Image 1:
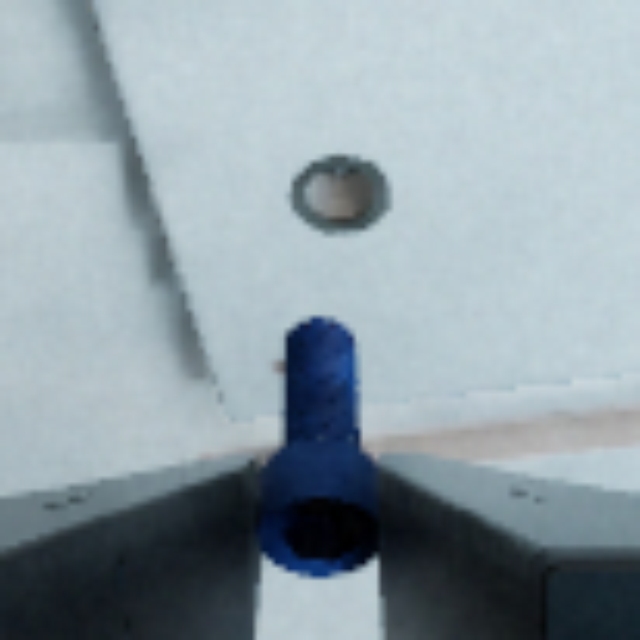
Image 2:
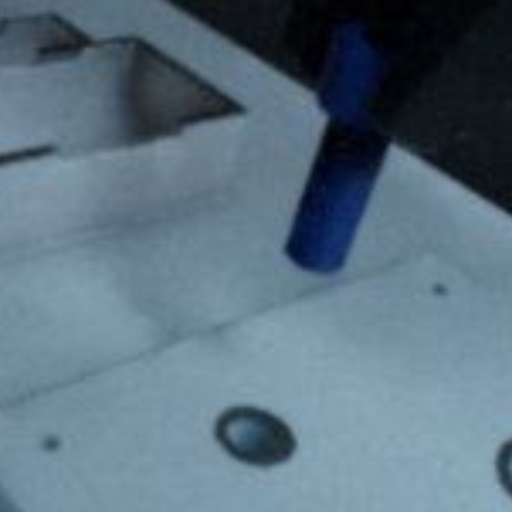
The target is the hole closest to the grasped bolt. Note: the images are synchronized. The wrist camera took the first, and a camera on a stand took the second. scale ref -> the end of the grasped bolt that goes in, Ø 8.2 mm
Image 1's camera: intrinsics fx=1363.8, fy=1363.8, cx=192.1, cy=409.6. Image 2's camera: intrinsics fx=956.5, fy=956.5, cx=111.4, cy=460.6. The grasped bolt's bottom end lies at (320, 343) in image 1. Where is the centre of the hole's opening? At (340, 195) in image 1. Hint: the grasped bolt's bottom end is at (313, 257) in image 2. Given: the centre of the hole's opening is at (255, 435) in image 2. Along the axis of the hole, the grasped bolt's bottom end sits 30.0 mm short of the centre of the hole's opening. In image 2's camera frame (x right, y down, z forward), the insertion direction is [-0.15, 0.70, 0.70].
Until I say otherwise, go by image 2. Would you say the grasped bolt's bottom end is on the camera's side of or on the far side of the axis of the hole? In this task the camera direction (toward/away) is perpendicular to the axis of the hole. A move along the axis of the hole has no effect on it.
Far side
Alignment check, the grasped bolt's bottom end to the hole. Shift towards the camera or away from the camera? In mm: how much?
3.0 mm towards
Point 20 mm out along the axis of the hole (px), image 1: (341, 298)
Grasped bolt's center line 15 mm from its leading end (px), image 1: (320, 440)
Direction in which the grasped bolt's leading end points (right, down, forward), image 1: [0.07, -0.71, 0.70]
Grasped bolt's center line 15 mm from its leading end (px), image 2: (350, 153)
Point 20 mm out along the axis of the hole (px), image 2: (291, 330)
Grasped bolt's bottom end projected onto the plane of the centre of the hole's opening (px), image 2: (256, 422)
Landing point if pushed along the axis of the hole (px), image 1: (321, 183)
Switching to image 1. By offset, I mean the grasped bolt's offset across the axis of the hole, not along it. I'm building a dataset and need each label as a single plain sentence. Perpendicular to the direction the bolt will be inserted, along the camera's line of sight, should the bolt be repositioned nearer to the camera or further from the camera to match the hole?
It should be repositioned further from the camera.
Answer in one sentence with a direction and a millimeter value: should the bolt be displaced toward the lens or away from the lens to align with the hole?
It should be displaced 1.9 mm away from the lens.
